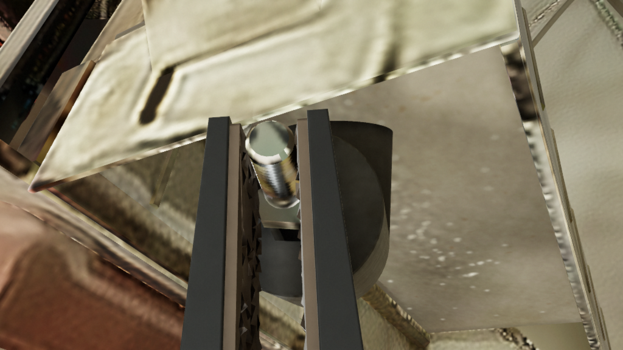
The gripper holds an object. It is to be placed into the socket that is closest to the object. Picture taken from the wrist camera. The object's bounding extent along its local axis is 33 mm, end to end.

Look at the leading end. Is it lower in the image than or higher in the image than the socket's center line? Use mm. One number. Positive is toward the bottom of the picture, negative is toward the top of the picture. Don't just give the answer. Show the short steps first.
Leading end at [286, 199], socket at [296, 208]
Gap along the axis ≈ 8.1 mm
Pushed straight in, it lands at [292, 207]
Its miss has a component of 0.9 px toward the top of the picture
Scale that way ≈ 3.6 px/mm
Offset = 0.9 / 3.6 = 0.2 mm
=> -0.2
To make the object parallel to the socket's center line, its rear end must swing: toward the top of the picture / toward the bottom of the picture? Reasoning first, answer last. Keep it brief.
Leading end at [286, 199]
30 mm back along its center line: [271, 146]
If it were straight, that would be at [253, 157]
The difference has a component of 10.8 px toward the top of the picture
At about 4.66 px/mm, that's 10.8 / 4.66 = 2.3 mm
Its rear end leans asin(2.3 / 30) = 4° that way, so its leading end points toward the bottom of the picture
=> down
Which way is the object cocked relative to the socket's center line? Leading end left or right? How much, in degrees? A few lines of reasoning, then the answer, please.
Leading end at [286, 199]
30 mm back along its center line: [271, 146]
If it were straight, that would be at [253, 157]
The difference has a component of 17.3 px right
At about 4.87 px/mm, that's 17.3 / 4.87 = 3.6 mm
Its rear end leans asin(3.6 / 30) = 7° that way, so its leading end points left
=> 7° left
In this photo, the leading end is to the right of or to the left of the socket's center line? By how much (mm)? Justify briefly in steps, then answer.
Leading end at [286, 199], socket at [296, 208]
Gap along the axis ≈ 8.1 mm
Pushed straight in, it lands at [292, 207]
Its miss has a component of 3.6 px left
Scale that way ≈ 3.66 px/mm
Offset = 3.6 / 3.66 = 1.0 mm
=> 1.0 mm left
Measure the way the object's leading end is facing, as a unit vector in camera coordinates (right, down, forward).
[0.06, 0.40, 0.92]
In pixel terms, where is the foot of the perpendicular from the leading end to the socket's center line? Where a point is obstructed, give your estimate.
[290, 200]
